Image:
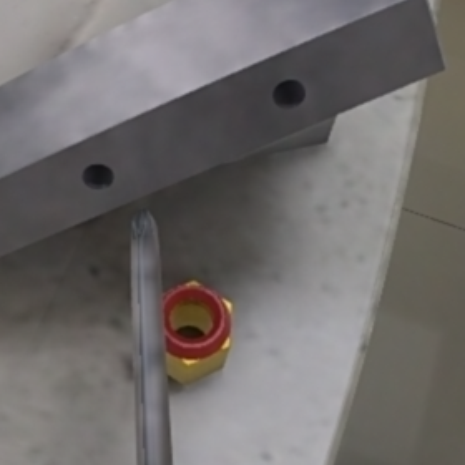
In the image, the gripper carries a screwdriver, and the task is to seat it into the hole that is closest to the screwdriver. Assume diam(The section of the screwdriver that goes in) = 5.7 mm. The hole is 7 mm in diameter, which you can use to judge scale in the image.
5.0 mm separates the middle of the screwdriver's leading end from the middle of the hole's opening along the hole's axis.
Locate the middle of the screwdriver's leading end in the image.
(143, 208)
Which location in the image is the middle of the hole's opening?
(98, 176)
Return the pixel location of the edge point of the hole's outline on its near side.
(97, 163)
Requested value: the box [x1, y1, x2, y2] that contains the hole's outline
[81, 163, 114, 189]
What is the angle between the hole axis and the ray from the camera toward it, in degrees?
37
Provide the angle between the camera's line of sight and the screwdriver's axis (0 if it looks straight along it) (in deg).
40
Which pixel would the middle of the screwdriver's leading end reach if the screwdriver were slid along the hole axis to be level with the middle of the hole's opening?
(142, 193)
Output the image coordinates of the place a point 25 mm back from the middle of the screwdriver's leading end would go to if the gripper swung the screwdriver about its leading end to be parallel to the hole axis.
(147, 293)
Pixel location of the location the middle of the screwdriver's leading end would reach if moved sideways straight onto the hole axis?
(97, 191)
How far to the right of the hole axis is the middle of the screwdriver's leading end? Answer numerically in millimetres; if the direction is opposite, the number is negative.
10
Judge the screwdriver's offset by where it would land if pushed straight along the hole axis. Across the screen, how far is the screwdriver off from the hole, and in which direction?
10 mm to the right
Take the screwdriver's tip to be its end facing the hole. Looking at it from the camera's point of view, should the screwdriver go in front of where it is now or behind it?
front
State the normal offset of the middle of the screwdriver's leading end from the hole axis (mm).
11
